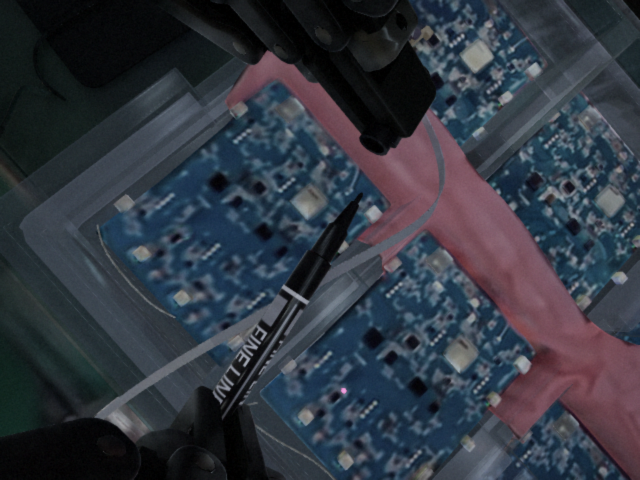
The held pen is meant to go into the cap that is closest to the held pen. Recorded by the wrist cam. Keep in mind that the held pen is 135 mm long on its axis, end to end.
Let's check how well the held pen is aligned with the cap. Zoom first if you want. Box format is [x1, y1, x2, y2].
[300, 110, 460, 270]
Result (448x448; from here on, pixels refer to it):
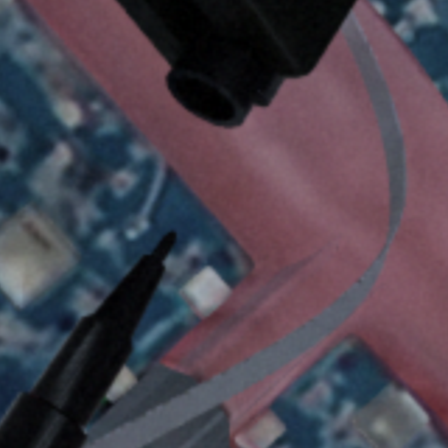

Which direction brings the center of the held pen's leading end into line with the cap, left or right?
left

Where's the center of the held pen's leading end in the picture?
(174, 232)

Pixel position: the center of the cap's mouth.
(205, 98)

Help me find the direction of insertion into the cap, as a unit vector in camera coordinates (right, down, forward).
[0.54, -0.83, 0.16]

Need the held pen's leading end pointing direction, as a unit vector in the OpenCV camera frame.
[0.55, -0.82, 0.14]

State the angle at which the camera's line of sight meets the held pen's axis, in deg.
72 degrees

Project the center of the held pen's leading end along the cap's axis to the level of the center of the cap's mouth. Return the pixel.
(240, 129)

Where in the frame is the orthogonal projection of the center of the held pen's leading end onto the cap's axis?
(137, 202)

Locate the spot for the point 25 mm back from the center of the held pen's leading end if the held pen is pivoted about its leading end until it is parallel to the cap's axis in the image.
(63, 404)
